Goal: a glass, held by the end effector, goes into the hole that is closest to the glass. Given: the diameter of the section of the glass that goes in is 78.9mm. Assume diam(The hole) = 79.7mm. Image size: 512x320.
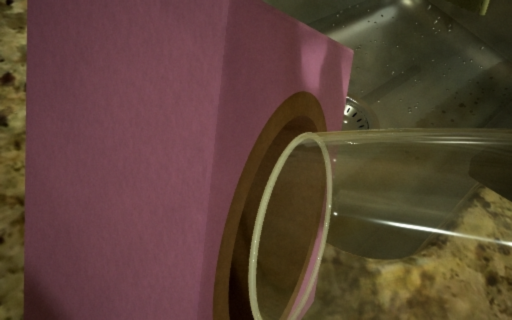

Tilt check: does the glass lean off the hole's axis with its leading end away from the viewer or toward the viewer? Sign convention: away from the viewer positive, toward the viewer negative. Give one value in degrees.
3
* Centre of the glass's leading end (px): (295, 231)
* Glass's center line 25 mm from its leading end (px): (368, 248)
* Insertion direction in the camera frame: [-0.90, -0.19, 0.40]
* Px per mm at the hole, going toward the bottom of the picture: 2.9
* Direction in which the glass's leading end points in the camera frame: [-0.88, -0.14, 0.45]
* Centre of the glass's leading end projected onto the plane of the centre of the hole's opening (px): (285, 228)
